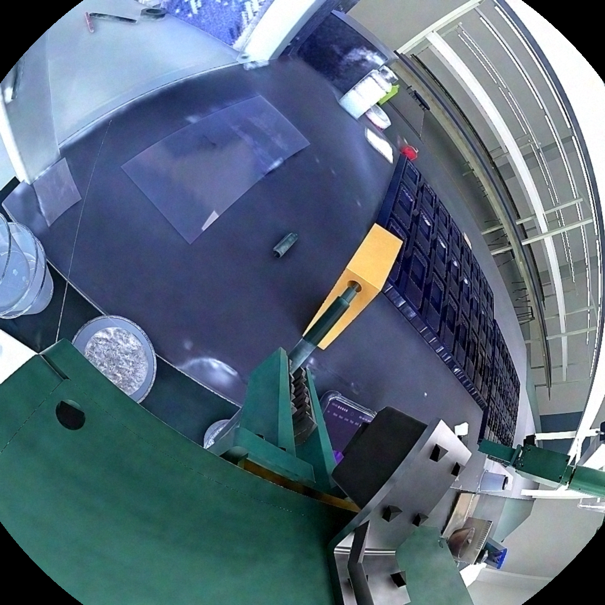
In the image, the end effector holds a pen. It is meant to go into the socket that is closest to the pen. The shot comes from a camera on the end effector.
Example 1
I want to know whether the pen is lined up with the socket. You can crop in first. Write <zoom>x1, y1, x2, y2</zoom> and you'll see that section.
<zoom>290, 250, 390, 350</zoom>
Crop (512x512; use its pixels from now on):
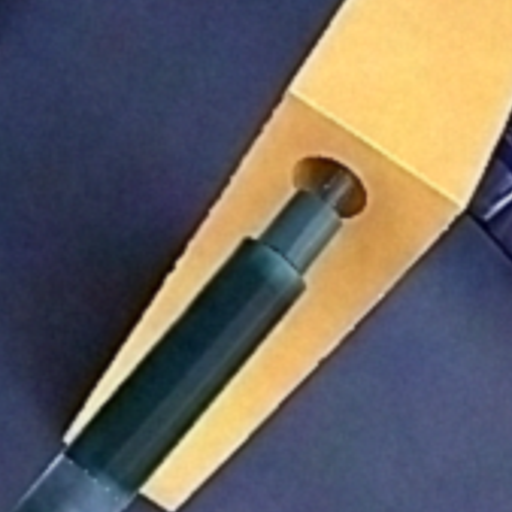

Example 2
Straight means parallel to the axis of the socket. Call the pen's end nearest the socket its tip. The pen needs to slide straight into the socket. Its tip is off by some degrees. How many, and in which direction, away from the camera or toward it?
21.0 degrees, toward the camera.

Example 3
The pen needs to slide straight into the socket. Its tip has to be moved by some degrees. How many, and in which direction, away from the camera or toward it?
21.0 degrees, away from the camera.

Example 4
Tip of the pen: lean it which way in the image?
Left

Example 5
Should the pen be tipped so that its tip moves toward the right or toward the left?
Its tip should move toward the left.

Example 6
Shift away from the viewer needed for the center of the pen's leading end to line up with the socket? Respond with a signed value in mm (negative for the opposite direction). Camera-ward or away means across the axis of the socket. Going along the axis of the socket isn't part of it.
+10

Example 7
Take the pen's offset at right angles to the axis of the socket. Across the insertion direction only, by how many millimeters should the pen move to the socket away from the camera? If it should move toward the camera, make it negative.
+10 mm

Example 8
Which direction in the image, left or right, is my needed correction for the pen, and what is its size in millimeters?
Left, 1 mm

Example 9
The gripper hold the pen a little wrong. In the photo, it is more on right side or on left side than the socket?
Right side
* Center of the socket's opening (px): [329, 187]
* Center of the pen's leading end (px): [348, 173]
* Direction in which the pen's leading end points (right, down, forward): [0.65, -0.74, 0.16]
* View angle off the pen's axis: 69.5°
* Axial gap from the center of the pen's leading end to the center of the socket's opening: 5 mm
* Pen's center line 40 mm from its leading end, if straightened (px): [190, 440]
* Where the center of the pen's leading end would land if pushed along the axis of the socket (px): [364, 145]
